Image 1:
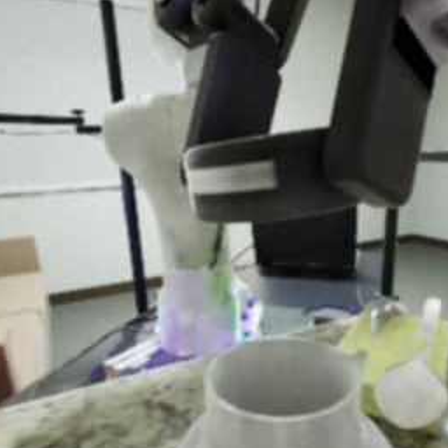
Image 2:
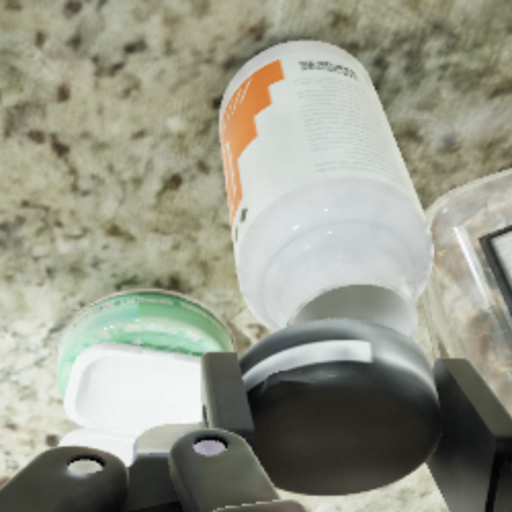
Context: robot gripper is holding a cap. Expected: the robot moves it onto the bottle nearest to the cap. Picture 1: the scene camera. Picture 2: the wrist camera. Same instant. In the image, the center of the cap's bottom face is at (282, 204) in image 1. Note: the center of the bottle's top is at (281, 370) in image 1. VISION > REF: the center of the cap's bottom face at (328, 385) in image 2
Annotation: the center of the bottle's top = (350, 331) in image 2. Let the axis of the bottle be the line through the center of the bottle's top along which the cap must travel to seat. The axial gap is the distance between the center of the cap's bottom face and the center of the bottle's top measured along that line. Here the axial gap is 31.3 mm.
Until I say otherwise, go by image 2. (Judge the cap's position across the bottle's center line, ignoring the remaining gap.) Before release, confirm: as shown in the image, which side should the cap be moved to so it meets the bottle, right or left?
Right
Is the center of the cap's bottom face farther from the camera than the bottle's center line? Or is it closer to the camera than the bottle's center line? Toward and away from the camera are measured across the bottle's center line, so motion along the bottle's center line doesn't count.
closer
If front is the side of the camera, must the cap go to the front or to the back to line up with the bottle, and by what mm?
To the back, 17.8 mm.
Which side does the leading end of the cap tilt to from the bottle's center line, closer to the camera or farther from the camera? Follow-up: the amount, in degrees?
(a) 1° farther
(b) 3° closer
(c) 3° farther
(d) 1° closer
b
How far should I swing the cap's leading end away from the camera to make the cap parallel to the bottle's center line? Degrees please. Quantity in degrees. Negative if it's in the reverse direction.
3
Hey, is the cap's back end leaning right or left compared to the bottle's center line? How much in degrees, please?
left, 5°
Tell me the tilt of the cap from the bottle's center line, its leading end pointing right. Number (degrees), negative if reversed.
5
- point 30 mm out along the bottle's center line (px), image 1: (278, 224)
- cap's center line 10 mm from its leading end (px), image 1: (277, 158)
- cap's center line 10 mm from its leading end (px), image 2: (332, 426)
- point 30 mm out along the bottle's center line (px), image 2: (375, 427)
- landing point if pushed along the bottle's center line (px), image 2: (307, 283)
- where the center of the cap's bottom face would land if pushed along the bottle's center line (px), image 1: (284, 330)
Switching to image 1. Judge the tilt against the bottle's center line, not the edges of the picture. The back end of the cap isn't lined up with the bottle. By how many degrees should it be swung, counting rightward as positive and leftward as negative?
+6°
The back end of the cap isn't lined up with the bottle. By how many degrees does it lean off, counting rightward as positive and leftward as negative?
-6°
